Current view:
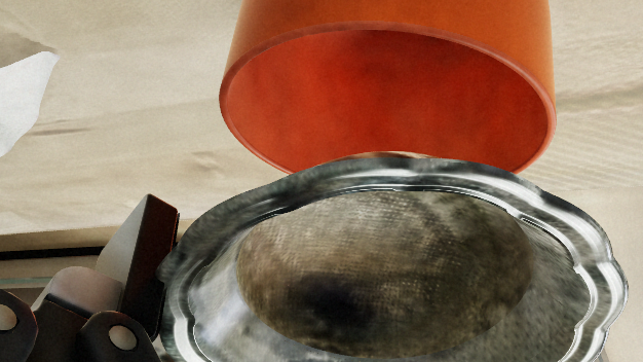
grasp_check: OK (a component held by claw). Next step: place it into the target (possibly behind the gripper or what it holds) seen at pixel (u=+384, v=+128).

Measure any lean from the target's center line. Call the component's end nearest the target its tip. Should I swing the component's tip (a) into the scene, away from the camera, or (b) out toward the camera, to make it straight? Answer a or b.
b

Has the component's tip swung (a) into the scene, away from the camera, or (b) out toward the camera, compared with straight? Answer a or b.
a

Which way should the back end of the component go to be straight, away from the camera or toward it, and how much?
Away from the camera, 19.2 degrees.

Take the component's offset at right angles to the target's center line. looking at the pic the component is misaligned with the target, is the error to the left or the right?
to the right

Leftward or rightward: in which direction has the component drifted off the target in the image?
Rightward

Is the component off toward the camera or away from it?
away

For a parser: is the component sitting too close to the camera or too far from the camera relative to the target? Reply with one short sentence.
It is too far from the camera.

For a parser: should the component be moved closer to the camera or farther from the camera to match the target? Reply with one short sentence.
It should be moved closer to the camera.

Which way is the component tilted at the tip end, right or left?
Left

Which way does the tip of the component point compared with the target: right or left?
Left
